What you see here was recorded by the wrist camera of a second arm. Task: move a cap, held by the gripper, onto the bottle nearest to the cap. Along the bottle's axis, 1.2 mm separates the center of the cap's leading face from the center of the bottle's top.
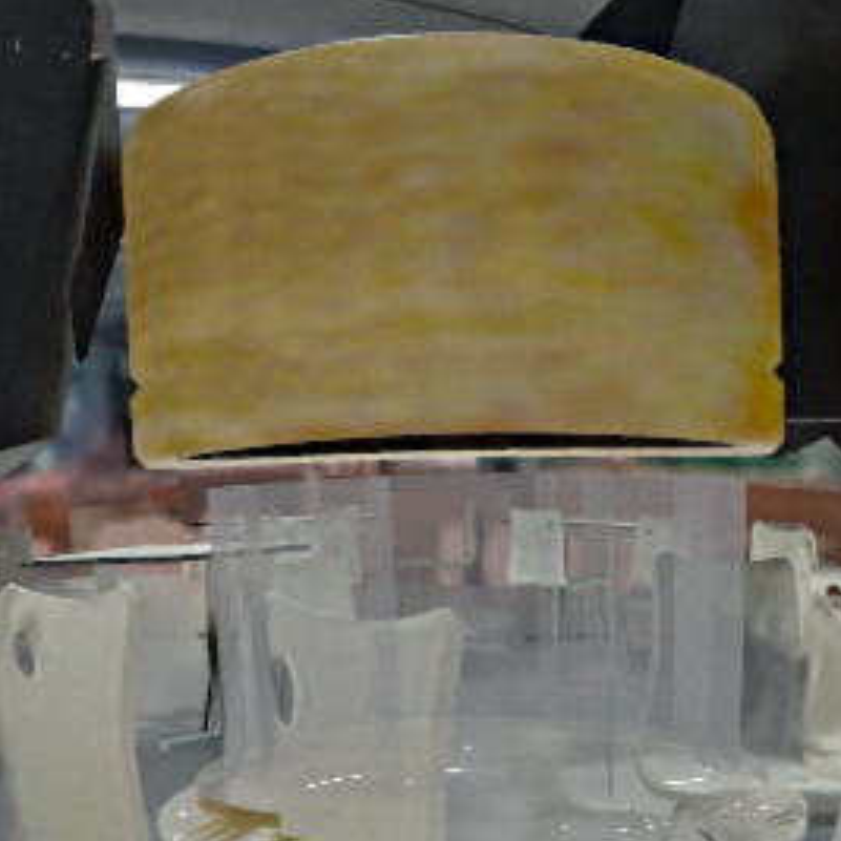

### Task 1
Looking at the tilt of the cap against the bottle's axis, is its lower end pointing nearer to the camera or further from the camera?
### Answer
nearer
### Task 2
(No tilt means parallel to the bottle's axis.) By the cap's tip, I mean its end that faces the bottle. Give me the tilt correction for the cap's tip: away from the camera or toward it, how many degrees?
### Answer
Away from the camera, 2°
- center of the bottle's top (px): [472, 470]
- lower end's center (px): [459, 447]
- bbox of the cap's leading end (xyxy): [138, 432, 783, 469]
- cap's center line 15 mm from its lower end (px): [447, 151]
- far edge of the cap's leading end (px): [460, 457]
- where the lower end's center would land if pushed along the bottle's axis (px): [459, 470]
